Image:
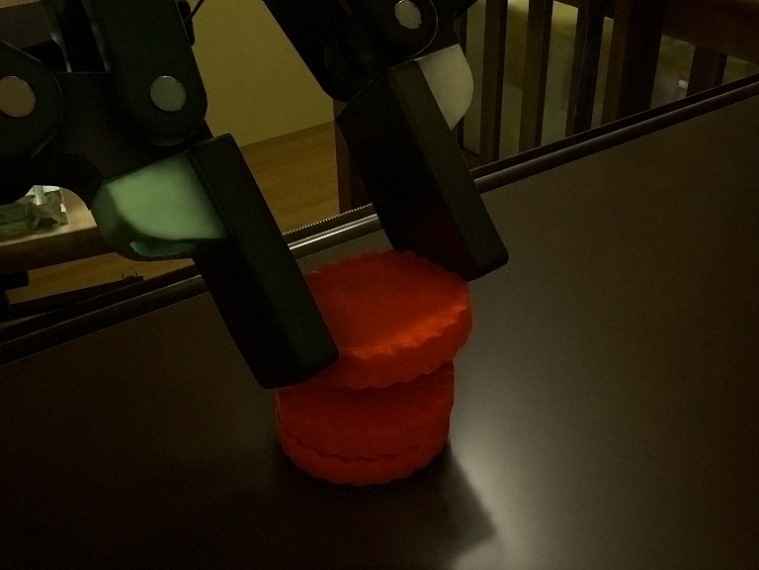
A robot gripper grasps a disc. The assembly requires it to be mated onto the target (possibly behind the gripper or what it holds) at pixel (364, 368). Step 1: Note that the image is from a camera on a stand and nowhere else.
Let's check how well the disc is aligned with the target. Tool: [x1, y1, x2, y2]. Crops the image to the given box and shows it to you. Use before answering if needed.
[170, 140, 600, 570]
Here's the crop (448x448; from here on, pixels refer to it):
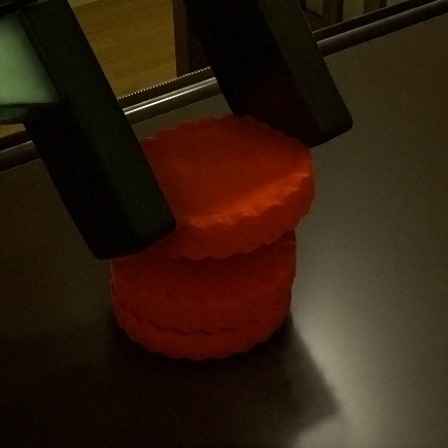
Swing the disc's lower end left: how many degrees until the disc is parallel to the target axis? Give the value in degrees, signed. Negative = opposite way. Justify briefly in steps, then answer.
Lower end at [217, 198]
10 mm back along its center line: [208, 146]
If it were straight, that would be at [214, 146]
The difference has a component of 6.8 px left
At about 6.37 px/mm, that's 6.8 / 6.37 = 1.1 mm
Its top leans asin(1.1 / 10) = 6° that way, so its lower end points right
Answer: 6
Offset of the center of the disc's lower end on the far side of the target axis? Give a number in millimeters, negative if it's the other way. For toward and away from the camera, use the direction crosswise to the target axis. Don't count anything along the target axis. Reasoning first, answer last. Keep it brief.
Lower end at [217, 198], target at [202, 238]
Gap along the axis ≈ 9.5 mm
Pushed straight on, it lands at [218, 244]
Its miss has a component of 6.6 px closer to the camera
Scale that way ≈ 3.68 px/mm
Offset = 6.6 / 3.68 = 1.8 mm
Answer: -1.8
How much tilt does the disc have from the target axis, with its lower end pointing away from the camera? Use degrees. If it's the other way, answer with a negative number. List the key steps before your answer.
If it were straight, the disc would be seen about 54° from end-on
It's seen about 55° from end-on
Its top leans 55 - 54 = 1° farther from the camera, so its lower end points closer to the camera
Answer: -1
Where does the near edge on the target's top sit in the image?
[204, 303]
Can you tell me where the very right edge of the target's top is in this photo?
[296, 233]
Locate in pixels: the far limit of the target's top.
[200, 184]
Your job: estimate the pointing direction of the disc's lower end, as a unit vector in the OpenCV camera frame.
[0.14, 0.84, 0.52]
